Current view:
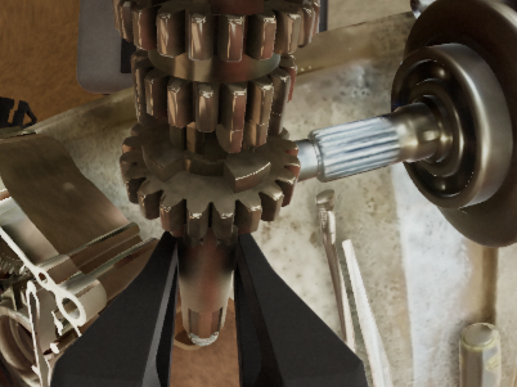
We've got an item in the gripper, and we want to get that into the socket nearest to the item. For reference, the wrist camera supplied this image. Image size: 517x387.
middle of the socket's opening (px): x=190, y=326
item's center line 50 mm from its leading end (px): x=204, y=287
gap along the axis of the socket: 2.1 mm
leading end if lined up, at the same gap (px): x=190, y=325
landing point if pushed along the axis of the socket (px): x=202, y=333
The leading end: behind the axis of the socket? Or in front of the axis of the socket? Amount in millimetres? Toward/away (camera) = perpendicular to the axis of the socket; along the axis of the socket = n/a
in front, 4.0 mm
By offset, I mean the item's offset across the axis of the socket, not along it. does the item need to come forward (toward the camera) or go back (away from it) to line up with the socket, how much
back, 4.0 mm
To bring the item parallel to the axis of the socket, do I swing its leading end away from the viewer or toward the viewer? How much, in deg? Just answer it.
away, 0.5°
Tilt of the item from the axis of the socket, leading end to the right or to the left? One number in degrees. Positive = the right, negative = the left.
-0.3
